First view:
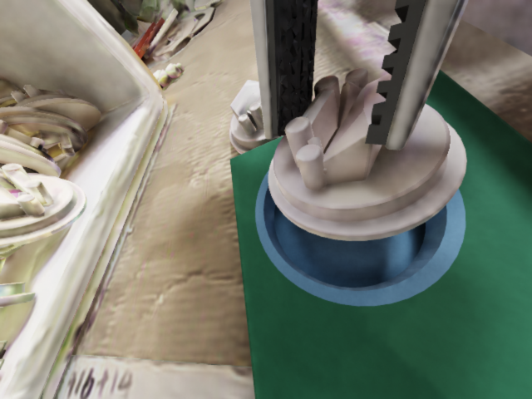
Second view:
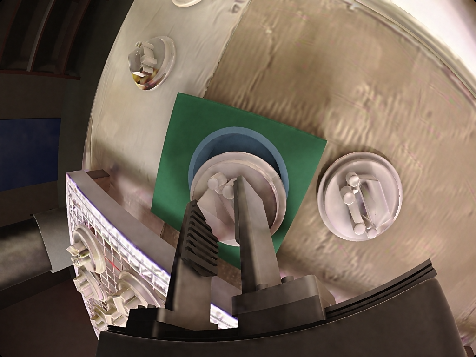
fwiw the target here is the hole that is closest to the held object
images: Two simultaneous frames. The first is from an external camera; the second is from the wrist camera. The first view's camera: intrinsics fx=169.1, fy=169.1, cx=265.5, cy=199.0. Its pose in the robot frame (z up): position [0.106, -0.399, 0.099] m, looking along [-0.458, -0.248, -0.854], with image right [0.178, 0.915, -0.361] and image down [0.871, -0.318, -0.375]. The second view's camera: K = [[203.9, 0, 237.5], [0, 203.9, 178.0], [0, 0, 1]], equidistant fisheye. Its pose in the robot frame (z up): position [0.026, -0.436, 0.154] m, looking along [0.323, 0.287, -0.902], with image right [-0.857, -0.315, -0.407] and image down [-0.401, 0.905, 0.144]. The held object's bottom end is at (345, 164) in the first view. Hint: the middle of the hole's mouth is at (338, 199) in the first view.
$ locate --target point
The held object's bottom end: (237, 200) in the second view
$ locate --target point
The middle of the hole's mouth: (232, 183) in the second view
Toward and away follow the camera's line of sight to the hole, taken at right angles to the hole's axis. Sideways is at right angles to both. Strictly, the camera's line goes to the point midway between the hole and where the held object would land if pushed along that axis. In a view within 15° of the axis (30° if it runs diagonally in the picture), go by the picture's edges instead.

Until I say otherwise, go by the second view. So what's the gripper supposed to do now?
Tilt the held object's back end 7.0° up in the image and 7.7° away from the camera, pivoting on its leading end. Move the held object 12.5 mm up in the image and 2.0 mm away from the camera. Then slide it straight in.
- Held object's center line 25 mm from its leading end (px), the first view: (340, 110)
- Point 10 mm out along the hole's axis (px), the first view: (338, 190)
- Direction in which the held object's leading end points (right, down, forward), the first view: [0.40, 0.52, 0.75]
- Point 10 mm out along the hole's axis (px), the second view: (226, 185)
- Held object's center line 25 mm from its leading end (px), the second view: (226, 213)
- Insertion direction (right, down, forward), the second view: [0.41, -0.14, 0.90]
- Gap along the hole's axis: 9.7 mm
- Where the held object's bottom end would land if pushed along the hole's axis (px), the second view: (242, 197)
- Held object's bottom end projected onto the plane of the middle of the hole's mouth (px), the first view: (344, 175)

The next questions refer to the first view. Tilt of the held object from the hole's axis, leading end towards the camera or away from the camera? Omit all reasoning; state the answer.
Towards

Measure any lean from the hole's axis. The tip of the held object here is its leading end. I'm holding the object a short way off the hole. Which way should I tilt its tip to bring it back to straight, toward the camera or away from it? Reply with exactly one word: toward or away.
away
